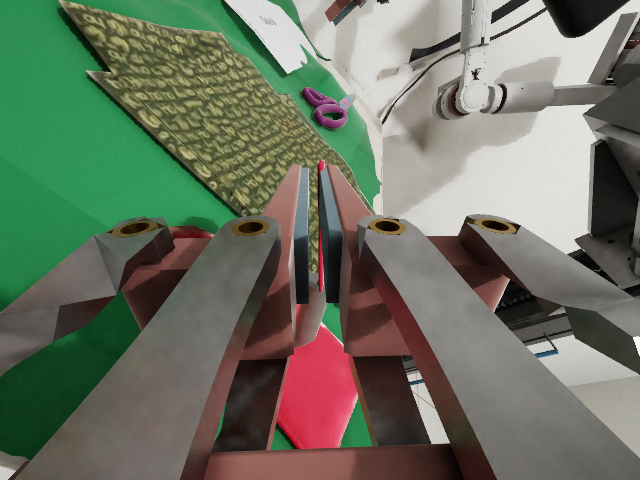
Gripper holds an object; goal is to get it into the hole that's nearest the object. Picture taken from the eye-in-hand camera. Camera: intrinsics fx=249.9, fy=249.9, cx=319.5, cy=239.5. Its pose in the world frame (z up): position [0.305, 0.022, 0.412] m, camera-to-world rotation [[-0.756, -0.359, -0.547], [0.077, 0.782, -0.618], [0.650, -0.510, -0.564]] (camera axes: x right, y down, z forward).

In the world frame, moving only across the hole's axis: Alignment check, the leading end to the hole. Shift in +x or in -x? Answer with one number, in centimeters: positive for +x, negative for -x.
-0.22

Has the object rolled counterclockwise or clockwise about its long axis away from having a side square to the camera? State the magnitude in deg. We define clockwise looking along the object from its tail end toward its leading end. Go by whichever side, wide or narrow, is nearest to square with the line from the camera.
Unclear from this view: somewhere between 24 deg clockwise and 5 deg counterclockwise. I'd look again from closer, or from another side.

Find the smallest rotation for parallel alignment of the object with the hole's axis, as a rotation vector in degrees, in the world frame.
[-9, -11, 0]

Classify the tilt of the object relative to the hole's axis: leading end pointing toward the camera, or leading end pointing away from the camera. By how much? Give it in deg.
4 deg toward

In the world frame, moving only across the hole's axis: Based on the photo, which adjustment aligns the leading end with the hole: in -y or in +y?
-y

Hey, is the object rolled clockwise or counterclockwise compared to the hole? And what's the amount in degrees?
Unclear from this view: somewhere between 26 deg clockwise and 3 deg counterclockwise. A closer look or another angle would help.

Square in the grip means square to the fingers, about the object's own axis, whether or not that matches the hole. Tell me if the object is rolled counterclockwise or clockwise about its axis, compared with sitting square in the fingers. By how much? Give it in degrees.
Unclear from this view: probably between 20 deg clockwise and 9 deg counterclockwise. A closer look or another angle would help.

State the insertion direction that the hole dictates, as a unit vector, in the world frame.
[-0.40, 0.35, -0.85]

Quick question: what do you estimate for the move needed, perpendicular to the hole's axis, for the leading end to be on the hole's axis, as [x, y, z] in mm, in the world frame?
[-2.2, -7.5, -2.0]

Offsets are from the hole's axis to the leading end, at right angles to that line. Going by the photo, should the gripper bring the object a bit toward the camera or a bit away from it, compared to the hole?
A bit away from the camera, 7.9 mm.

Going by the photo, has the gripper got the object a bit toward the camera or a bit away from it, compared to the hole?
A bit toward the camera, 7.9 mm.

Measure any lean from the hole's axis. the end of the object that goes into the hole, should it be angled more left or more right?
left

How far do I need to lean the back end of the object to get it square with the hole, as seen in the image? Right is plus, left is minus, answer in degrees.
13°
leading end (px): (321, 288)
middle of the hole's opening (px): (319, 281)
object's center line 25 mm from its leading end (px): (321, 243)
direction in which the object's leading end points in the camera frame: [0.00, 0.91, 0.41]
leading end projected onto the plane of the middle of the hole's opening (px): (320, 291)
